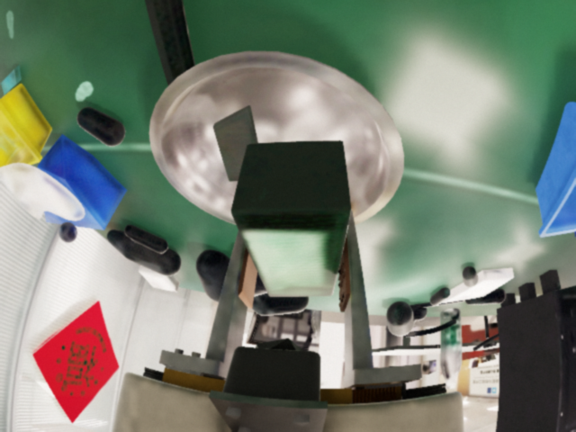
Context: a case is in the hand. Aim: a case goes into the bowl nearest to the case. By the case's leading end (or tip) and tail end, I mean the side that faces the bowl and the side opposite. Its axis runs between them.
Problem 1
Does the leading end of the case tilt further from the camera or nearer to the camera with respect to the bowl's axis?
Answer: Further

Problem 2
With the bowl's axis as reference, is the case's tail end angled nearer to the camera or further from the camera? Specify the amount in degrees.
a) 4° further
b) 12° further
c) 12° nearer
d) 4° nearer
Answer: d

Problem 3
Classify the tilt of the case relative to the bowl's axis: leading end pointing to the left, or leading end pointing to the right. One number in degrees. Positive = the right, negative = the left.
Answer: -4

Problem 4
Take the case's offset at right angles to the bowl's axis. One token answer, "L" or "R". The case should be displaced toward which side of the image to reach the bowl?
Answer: L

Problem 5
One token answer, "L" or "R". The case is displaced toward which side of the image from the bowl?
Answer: R

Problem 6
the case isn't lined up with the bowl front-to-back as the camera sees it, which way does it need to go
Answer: back, away from the camera

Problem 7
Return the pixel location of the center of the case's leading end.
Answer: [299, 206]

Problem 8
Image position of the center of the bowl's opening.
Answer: [270, 175]

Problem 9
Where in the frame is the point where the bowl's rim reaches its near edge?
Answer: [283, 68]

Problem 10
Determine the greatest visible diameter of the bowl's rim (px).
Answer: 232 px

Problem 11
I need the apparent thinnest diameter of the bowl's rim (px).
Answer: 159 px

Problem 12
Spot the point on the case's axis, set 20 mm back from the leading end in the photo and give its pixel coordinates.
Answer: [298, 234]

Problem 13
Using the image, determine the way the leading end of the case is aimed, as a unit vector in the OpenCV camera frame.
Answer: [0.06, -0.82, 0.57]

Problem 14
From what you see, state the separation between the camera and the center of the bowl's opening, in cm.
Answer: 19.5 cm

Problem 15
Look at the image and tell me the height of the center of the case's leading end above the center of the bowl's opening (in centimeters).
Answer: 3.43 cm

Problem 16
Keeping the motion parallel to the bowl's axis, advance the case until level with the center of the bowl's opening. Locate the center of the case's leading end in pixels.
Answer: [305, 165]

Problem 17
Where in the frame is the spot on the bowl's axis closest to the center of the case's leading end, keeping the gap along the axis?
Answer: [261, 214]
